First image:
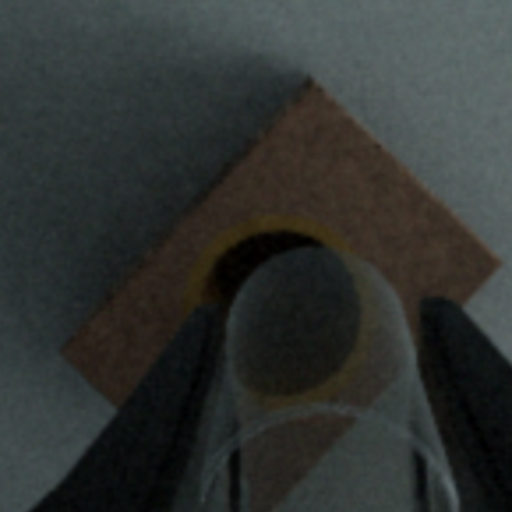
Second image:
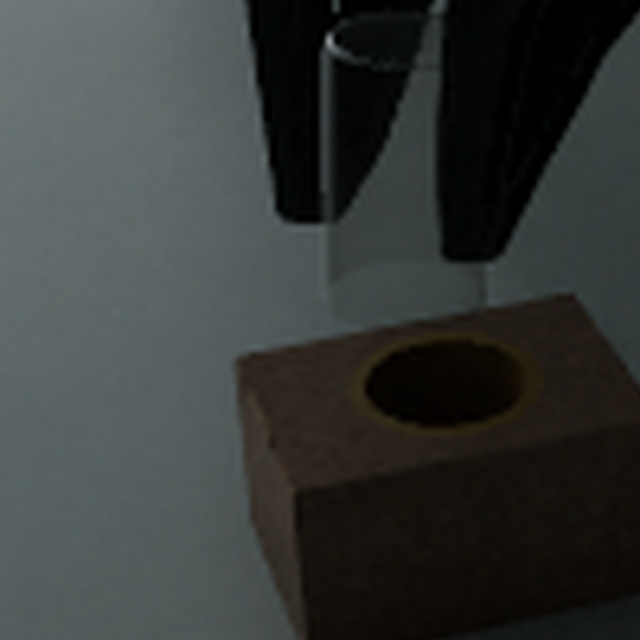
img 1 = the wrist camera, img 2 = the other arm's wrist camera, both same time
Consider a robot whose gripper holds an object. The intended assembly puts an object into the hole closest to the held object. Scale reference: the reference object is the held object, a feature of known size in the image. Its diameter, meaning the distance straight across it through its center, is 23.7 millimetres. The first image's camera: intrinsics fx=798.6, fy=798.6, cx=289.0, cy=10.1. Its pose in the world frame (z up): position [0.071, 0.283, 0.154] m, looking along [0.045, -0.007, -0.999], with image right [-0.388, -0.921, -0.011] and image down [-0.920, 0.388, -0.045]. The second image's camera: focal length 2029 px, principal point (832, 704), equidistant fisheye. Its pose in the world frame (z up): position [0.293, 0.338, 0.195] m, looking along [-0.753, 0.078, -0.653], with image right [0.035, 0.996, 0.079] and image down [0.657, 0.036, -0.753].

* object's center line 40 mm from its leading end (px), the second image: (407, 39)
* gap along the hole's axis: 14 mm
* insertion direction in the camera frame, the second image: [-0.08, 0.75, 0.65]
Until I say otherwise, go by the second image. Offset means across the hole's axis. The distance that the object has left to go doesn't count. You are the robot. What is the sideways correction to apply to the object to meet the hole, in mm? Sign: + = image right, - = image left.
+5 mm
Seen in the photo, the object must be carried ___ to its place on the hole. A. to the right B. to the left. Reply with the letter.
A
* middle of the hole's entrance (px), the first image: (279, 313)
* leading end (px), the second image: (405, 296)
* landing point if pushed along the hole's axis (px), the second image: (409, 380)
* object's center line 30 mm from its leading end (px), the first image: (322, 469)
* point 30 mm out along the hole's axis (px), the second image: (440, 204)
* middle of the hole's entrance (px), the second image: (445, 382)
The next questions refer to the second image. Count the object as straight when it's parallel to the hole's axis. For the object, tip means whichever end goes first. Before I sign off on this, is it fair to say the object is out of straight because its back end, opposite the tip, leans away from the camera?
Yes
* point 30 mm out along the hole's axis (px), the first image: (273, 401)
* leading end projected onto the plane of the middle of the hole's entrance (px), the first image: (314, 300)
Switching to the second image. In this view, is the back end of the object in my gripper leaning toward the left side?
No
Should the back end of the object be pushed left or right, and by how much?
Left, 2.1°
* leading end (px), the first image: (316, 335)
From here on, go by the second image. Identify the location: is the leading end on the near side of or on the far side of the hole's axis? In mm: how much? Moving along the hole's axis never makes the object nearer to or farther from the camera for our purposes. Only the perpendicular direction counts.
far side, 1 mm
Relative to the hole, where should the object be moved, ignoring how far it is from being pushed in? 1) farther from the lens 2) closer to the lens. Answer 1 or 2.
2
